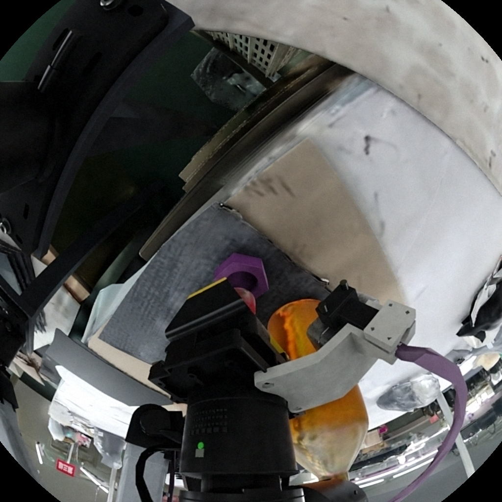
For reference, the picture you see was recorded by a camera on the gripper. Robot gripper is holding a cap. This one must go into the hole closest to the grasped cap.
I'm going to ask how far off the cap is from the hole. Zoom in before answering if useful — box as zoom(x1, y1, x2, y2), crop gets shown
zoom(160, 250, 260, 350)
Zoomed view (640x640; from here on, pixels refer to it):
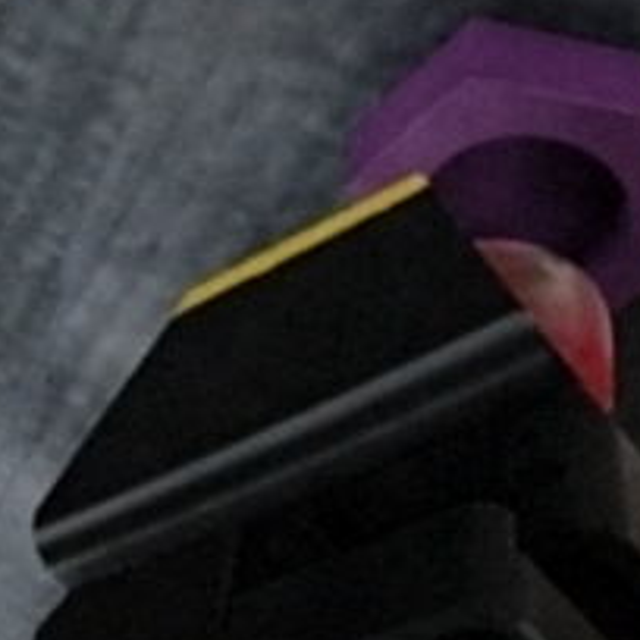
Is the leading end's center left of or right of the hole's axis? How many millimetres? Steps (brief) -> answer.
Leading end at (497, 326), hole at (523, 222)
Gap along the axis ≈ 24.7 mm
Pushed straight in, it lands at (500, 218)
Its miss has a component of 23.5 px left
Scale that way ≈ 6.32 px/mm
Offset = 23.5 / 6.32 = 3.7 mm
Answer: left, 3.7 mm
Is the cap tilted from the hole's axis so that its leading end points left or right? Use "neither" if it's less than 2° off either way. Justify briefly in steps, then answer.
Leading end at (497, 326)
10 mm back along its center line: (495, 370)
If it were straight, that would be at (496, 376)
The difference has a component of 0.5 px left
At about 7.21 px/mm, that's 0.5 / 7.21 = 0.1 mm
Its tail end leans asin(0.1 / 10) = 1° that way, so its leading end points right
Answer: neither
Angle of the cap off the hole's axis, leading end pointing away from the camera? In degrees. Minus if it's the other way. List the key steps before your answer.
Leading end at (497, 326)
10 mm back along its center line: (495, 370)
If it were straight, that would be at (496, 376)
The difference has a component of 5.1 px towards the camera
At about 4.96 px/mm, that's 5.1 / 4.96 = 1.0 mm
Its tail end leans asin(1.0 / 10) = 6° that way, so its leading end points away from the camera
Answer: 6
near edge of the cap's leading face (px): (498, 234)
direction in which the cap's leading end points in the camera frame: [-0.03, -0.42, 0.91]
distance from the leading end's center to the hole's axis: 3.8 mm
